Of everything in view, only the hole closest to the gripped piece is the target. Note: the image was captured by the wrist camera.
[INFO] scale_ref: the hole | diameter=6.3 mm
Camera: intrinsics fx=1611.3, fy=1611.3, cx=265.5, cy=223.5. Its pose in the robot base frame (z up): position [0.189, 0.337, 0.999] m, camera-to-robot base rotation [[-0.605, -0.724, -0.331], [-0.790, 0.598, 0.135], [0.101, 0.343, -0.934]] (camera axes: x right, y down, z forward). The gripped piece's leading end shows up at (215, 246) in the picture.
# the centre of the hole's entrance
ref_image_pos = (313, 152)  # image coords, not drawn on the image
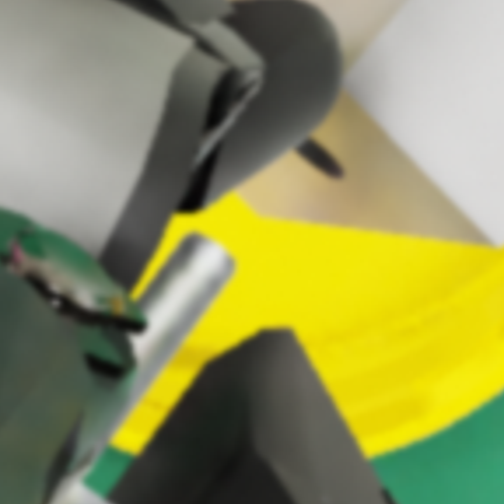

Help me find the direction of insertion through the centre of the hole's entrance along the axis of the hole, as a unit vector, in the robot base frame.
[0.09, -0.91, -0.39]
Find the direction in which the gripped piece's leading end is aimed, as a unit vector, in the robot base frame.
[0.15, -0.91, -0.39]
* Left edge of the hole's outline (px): (282, 126)
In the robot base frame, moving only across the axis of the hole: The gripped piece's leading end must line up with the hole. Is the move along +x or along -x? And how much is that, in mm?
2.7 mm -x
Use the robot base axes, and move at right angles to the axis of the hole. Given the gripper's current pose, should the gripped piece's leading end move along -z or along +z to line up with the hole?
-z
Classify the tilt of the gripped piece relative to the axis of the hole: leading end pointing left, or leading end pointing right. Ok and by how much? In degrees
3.3° left
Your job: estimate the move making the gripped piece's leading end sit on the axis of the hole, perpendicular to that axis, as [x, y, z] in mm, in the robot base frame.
[-2.7, 1.3, -3.7]
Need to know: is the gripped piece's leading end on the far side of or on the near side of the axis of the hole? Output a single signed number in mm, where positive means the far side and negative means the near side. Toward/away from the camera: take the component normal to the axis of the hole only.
-4.6
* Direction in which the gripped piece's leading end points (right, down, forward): [0.58, -0.79, 0.19]
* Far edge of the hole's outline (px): (306, 160)
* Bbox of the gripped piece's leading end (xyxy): [189, 227, 240, 266]
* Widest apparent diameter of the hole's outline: 80 px
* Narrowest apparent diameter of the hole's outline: 21 px
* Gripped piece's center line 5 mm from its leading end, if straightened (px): (172, 297)
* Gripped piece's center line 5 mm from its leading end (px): (175, 299)
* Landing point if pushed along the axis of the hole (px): (312, 131)
